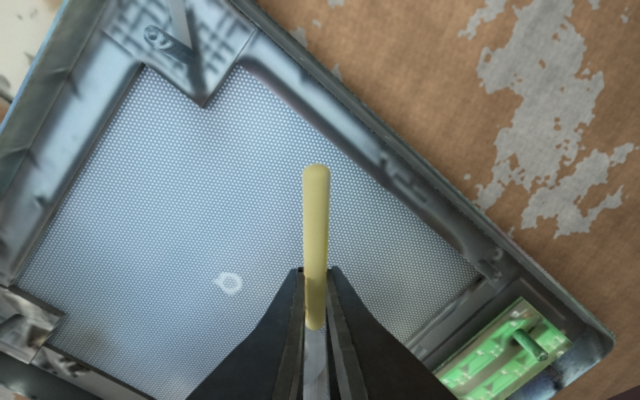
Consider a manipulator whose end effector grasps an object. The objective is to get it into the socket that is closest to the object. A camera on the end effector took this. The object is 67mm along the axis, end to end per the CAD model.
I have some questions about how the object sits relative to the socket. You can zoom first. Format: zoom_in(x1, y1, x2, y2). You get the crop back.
zoom_in(230, 270, 360, 400)
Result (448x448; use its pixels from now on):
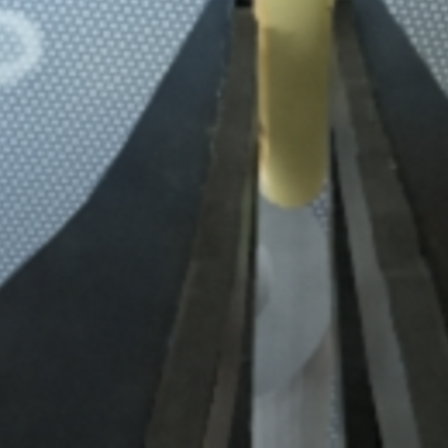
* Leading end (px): (291,186)
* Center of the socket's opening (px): (223,278)
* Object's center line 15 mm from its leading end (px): (292,97)
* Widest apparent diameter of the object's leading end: 63 px
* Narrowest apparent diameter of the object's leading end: 56 px
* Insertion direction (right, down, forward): [-0.02, 0.87, 0.49]
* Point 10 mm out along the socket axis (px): (221,230)
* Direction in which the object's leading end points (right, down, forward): [-0.02, 0.88, 0.48]
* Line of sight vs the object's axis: 35°
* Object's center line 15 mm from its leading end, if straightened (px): (293,98)
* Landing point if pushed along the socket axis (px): (289,284)
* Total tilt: 1°
